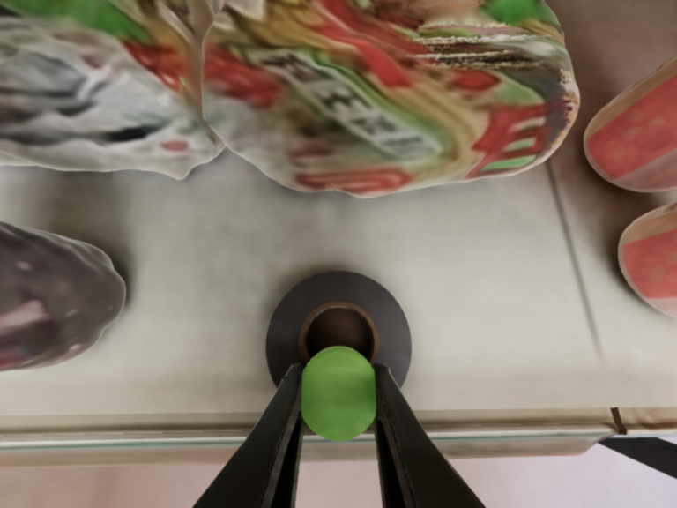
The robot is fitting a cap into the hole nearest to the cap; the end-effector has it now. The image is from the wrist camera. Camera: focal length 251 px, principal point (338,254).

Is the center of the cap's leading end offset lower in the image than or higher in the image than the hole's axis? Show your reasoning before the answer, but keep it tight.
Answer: Leading end at (338,383), hole at (338,341)
Gap along the axis ≈ 4.7 mm
Pushed straight in, it lands at (338,381)
Its miss has a component of 39.4 px down in the image
Scale that way ≈ 2.44 px/mm
Offset = 39.4 / 2.44 = 16.1 mm
Answer: Lower
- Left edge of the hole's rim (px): (303,341)
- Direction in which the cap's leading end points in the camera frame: [0.00, 0.32, 0.95]
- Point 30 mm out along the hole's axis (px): (339,347)
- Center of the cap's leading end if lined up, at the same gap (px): (338,342)
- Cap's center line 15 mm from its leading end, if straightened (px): (338,393)
